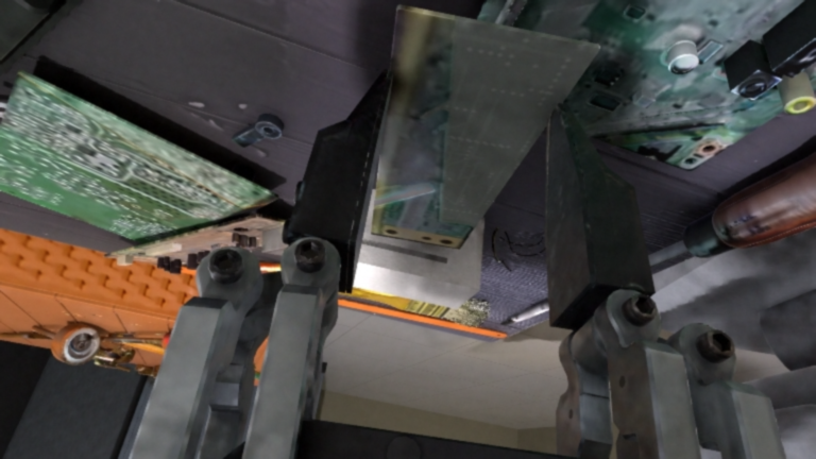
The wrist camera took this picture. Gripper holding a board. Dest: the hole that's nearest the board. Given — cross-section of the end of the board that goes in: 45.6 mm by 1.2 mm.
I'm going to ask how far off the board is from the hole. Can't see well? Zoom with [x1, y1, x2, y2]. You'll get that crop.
[280, 0, 650, 370]
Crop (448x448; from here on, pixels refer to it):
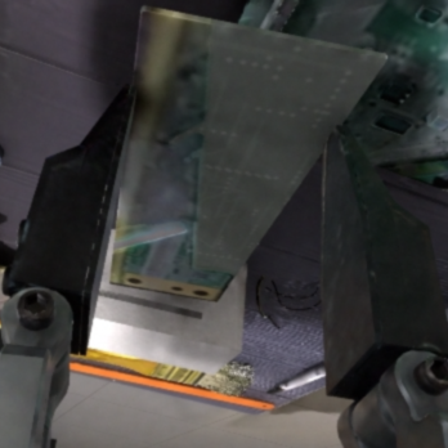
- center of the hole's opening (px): [150, 304]
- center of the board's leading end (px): [163, 292]
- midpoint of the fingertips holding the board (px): [233, 111]
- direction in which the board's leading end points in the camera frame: [-0.11, 0.33, 0.94]
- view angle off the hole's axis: 27°
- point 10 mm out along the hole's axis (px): [156, 294]
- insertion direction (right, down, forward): [-0.26, 0.42, 0.87]
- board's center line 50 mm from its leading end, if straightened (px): [203, 233]
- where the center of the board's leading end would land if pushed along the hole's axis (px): [154, 305]
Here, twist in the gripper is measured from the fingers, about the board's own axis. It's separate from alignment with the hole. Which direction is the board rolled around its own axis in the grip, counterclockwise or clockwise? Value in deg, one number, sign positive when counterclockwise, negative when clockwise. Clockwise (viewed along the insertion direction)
1
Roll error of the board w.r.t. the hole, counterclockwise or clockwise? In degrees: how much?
counterclockwise, 1°
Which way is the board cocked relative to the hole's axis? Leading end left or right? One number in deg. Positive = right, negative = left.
9
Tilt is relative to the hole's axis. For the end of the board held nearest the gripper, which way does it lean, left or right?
left
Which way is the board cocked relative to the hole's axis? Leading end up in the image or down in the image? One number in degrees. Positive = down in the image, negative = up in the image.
-6
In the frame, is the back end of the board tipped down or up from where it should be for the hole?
down
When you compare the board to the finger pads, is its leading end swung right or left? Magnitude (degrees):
0°
